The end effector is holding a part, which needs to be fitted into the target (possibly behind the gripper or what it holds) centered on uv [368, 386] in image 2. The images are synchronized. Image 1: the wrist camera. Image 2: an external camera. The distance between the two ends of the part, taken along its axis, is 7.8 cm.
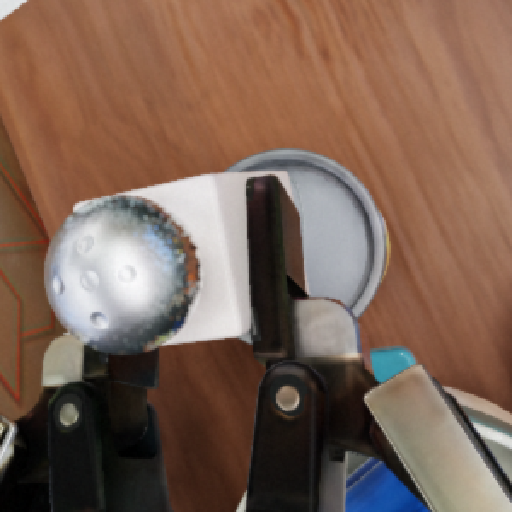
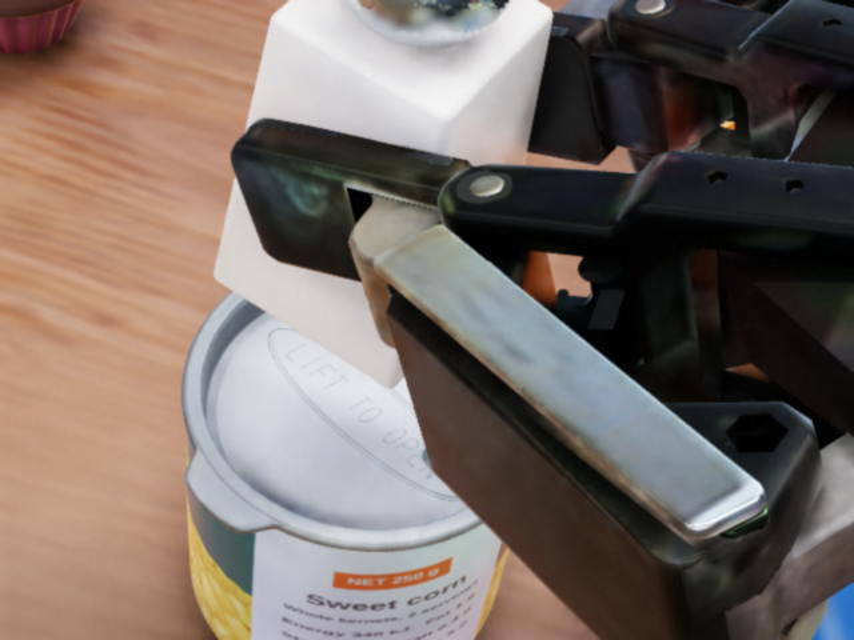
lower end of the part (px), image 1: [237, 247]
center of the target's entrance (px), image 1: [279, 250]
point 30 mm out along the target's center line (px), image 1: [254, 251]
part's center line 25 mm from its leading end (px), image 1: [207, 254]
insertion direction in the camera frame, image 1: [0.34, -0.03, 0.94]
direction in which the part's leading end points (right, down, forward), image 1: [0.32, -0.09, 0.94]
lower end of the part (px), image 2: [362, 270]
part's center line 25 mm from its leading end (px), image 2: [383, 166]
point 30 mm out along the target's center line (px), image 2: [381, 277]
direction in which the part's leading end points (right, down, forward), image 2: [-0.16, 0.60, 0.78]
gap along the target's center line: 33.8 mm
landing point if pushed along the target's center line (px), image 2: [349, 394]
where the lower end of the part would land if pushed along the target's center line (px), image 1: [268, 246]

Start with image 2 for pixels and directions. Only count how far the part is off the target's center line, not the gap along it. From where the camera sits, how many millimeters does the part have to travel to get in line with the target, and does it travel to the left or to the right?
3.3 mm, to the right

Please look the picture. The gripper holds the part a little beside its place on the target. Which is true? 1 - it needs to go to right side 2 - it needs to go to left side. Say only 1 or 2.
1

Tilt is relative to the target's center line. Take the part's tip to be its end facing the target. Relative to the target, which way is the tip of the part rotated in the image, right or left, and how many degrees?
Left, 4 degrees

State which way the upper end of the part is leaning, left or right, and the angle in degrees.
Right, 4 degrees

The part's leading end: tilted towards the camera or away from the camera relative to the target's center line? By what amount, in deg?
1 deg away

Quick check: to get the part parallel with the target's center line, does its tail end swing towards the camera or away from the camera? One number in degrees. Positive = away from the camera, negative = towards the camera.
1

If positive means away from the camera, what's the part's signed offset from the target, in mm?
-2.2 mm

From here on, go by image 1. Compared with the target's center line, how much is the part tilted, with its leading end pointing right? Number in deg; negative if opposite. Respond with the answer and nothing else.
-1
